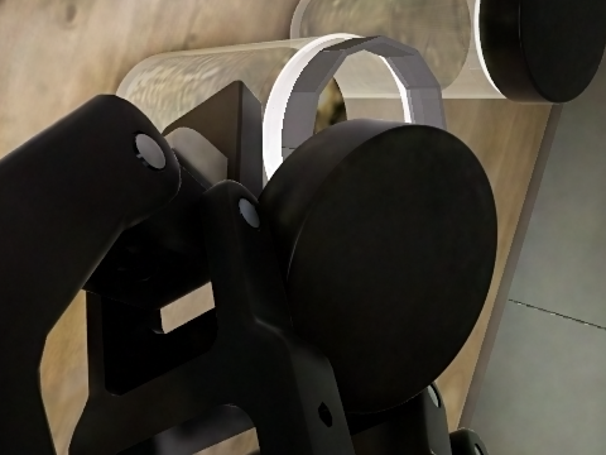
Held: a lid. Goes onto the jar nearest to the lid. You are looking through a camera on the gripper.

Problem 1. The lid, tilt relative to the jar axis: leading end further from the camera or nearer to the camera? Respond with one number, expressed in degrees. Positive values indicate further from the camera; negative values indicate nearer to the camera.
1.2

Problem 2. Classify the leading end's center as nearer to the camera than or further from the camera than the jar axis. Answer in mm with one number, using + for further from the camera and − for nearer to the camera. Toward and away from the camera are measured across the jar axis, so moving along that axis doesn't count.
-17

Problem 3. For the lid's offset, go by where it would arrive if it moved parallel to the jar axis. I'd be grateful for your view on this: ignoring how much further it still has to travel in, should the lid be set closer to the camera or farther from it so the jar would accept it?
farther

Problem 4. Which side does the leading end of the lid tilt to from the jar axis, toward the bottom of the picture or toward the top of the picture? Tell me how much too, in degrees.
2.9° up

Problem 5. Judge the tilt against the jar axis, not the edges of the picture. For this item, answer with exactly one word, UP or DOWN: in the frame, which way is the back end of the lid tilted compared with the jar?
DOWN
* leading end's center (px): [355, 254]
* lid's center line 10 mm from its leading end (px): [393, 269]
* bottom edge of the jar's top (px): [366, 237]
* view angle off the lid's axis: 44.1°
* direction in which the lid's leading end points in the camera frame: [-0.59, -0.20, 0.78]
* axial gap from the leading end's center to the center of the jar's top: 15 mm
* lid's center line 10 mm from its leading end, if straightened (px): [394, 266]
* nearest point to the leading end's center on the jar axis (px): [438, 144]
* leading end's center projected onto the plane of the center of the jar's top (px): [305, 239]
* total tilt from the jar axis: 3.1°
